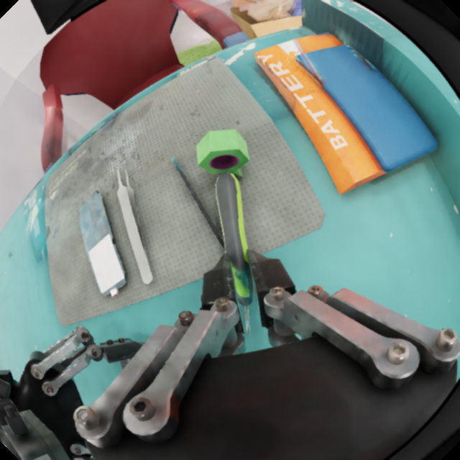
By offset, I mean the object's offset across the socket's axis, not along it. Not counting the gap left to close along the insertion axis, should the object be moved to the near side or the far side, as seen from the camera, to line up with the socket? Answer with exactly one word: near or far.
near
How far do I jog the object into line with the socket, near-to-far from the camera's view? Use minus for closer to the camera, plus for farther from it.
-3.5 mm
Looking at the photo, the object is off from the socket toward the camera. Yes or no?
No
